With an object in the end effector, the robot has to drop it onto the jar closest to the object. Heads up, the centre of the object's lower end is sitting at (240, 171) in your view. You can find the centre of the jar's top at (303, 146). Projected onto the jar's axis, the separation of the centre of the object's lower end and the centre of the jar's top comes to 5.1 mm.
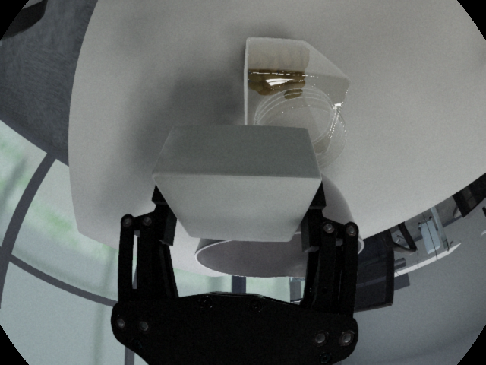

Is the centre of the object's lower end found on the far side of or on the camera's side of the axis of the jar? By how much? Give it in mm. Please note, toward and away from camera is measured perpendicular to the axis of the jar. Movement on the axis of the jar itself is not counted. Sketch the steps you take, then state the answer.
Leading end at (240, 171), jar at (303, 146)
Gap along the axis ≈ 5.1 mm
Pushed straight on, it lands at (240, 164)
Its miss has a component of 11.8 px away from the camera
Scale that way ≈ 1.44 px/mm
Offset = 11.8 / 1.44 = 8.2 mm
Final answer: far side, 8.2 mm
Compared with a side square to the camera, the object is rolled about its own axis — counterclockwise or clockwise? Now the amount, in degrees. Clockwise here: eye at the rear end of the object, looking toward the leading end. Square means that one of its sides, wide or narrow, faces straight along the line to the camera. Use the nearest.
counterclockwise, 4°
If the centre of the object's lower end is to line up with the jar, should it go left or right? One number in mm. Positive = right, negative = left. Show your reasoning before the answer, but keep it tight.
Leading end at (240, 171), jar at (303, 146)
Gap along the axis ≈ 5.1 mm
Pushed straight on, it lands at (240, 164)
Its miss has a component of 64.3 px left
Scale that way ≈ 2.03 px/mm
Offset = 64.3 / 2.03 = 31.7 mm
Final answer: 31.7
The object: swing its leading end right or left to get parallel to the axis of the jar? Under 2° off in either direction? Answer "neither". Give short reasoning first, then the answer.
Leading end at (240, 171)
20 mm back along its center line: (237, 206)
If it were straight, that would be at (238, 206)
The difference has a component of 1.2 px left
At about 2.24 px/mm, that's 1.2 / 2.24 = 0.5 mm
Its rear end leans asin(0.5 / 20) = 1° that way, so its leading end points right
Final answer: neither
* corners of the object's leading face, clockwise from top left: (170, 126), (309, 127), (287, 203), (196, 199)
